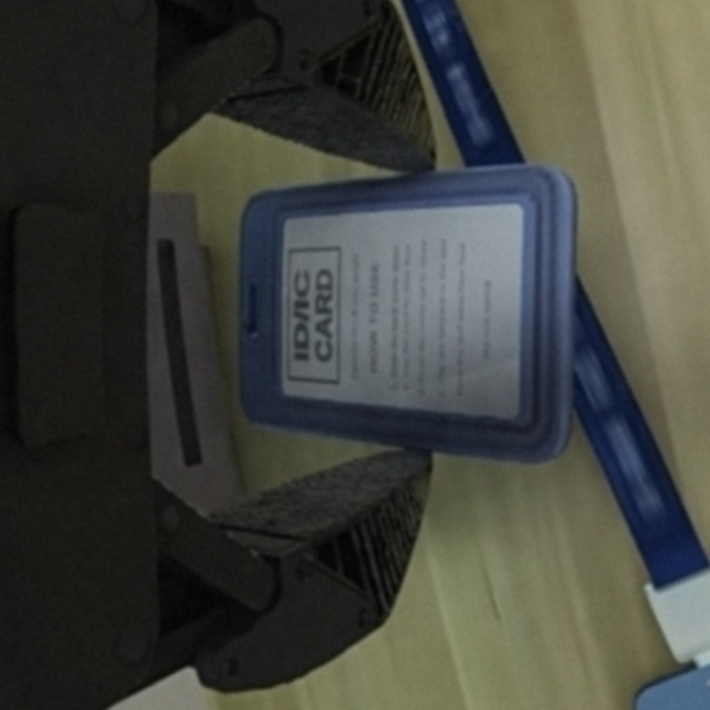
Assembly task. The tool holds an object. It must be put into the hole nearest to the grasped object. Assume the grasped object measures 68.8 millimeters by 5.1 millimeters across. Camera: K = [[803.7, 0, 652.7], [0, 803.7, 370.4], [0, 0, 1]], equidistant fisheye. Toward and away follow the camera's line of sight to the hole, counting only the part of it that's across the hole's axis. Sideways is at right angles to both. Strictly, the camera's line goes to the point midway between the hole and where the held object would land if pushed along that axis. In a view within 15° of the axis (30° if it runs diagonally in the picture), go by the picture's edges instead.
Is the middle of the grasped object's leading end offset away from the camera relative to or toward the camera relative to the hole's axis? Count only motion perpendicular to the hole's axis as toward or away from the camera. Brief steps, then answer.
Leading end at [242, 308], hole at [176, 350]
Gap along the axis ≈ 15.2 mm
Pushed straight in, it lands at [221, 321]
Its miss has a component of 53.9 px away from the camera
Scale that way ≈ 2.84 px/mm
Offset = 53.9 / 2.84 = 19.0 mm
Answer: away

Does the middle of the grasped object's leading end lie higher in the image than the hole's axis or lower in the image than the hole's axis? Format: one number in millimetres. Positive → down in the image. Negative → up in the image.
-0.1

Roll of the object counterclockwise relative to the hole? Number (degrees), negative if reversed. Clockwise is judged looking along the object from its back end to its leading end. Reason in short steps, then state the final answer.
Across its leading end, its midline runs from [243, 409] to [245, 206]
Matched to the hole, that would run from [242, 409] to [246, 207]
So it's rolled about 1° counterclockwise
Answer: 1

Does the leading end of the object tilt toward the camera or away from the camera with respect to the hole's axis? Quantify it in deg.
5° toward

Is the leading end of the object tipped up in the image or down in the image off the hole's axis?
up

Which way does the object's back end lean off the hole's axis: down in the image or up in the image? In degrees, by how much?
20° down
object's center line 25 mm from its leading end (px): [298, 309]
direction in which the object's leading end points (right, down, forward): [-0.94, -0.06, 0.35]
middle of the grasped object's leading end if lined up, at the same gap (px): [194, 338]
